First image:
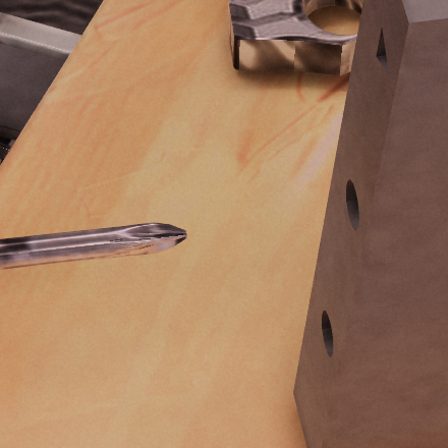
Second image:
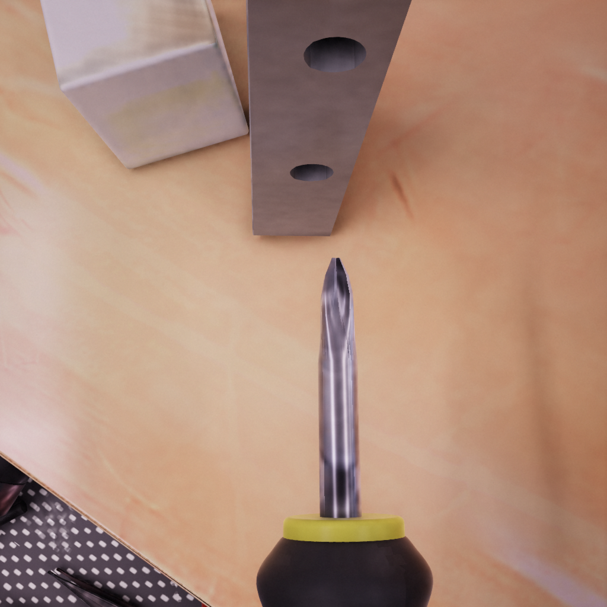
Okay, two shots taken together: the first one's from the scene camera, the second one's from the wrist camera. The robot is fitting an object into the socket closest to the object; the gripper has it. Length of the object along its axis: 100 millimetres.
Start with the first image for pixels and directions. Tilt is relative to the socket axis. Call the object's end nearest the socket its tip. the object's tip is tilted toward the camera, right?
no

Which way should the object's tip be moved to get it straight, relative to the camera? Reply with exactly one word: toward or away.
toward

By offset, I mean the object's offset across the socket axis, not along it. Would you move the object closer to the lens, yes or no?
Yes

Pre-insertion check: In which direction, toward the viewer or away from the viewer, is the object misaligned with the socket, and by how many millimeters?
Away from the viewer, 2.3 mm

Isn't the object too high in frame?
No

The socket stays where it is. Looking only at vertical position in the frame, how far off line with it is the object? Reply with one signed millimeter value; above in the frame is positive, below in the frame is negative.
-1.4 mm
